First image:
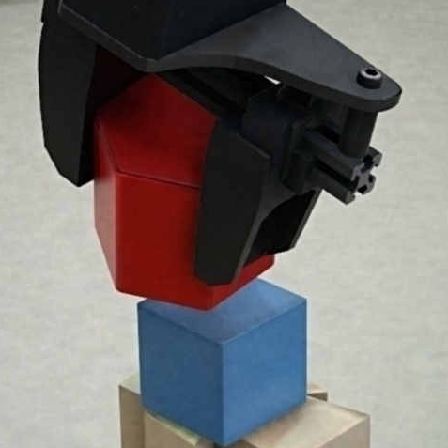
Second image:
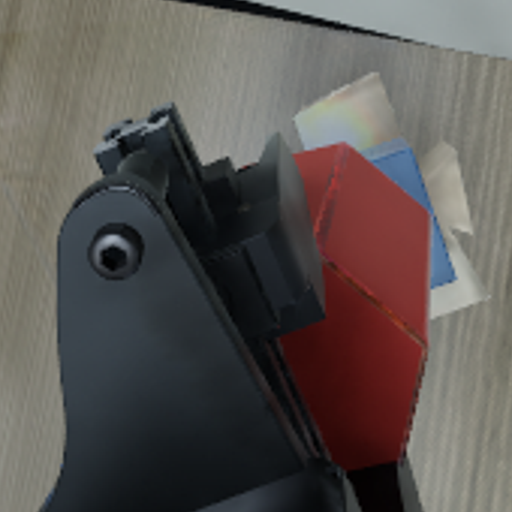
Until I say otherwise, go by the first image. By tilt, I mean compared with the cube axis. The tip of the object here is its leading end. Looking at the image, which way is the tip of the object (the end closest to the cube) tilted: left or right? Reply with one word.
left

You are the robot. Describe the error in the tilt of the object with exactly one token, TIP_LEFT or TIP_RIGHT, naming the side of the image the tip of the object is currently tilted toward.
TIP_LEFT

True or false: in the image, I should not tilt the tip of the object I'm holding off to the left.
True

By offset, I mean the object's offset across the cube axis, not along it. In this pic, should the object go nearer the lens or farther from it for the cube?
Farther

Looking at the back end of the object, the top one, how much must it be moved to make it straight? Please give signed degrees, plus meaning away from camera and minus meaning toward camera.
+19°

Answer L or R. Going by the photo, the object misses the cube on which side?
L
